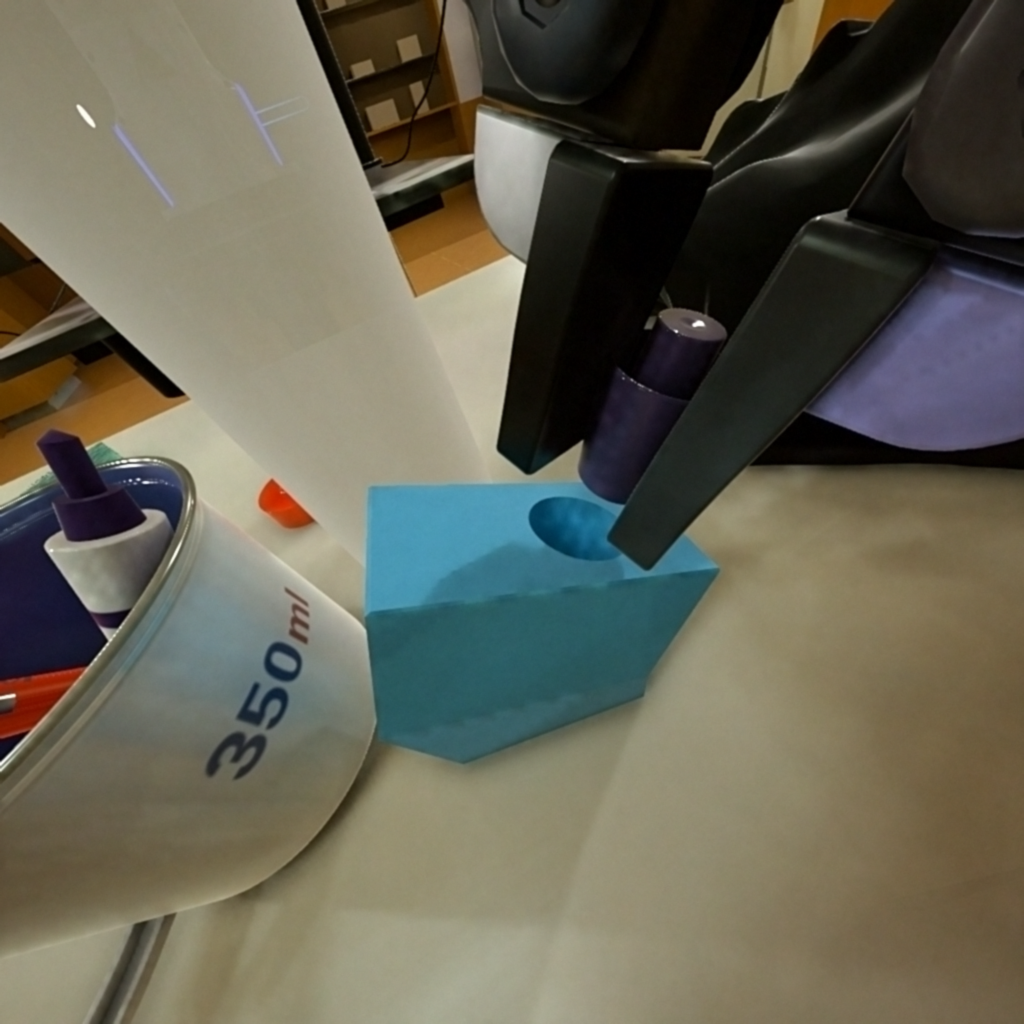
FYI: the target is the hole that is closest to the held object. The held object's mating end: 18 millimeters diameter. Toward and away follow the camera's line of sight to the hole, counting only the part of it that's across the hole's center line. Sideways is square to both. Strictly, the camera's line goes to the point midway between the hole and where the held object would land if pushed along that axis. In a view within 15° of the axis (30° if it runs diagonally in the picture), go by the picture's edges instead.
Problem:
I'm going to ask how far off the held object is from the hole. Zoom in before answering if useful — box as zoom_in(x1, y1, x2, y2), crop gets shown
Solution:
zoom_in(320, 200, 780, 660)
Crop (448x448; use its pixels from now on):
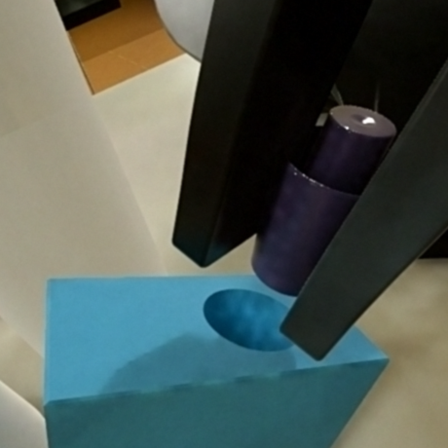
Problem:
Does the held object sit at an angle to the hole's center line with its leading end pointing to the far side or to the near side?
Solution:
Far side
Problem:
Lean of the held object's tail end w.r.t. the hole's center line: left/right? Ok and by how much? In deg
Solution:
4° right
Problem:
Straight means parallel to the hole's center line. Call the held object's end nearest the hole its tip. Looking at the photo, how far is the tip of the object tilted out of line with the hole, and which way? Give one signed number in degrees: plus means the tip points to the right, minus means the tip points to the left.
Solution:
-4°
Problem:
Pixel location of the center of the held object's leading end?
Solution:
[289, 266]
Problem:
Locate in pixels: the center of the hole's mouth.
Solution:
[252, 316]
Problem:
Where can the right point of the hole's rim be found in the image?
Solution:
[301, 333]
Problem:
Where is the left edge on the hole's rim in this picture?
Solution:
[205, 300]
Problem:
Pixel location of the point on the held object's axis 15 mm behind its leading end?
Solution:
[321, 203]
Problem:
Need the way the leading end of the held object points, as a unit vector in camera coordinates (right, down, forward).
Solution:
[-0.11, 0.59, 0.80]
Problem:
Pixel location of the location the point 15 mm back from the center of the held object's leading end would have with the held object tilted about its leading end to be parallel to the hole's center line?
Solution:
[317, 190]
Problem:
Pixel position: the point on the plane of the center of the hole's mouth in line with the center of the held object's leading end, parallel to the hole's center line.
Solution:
[269, 319]
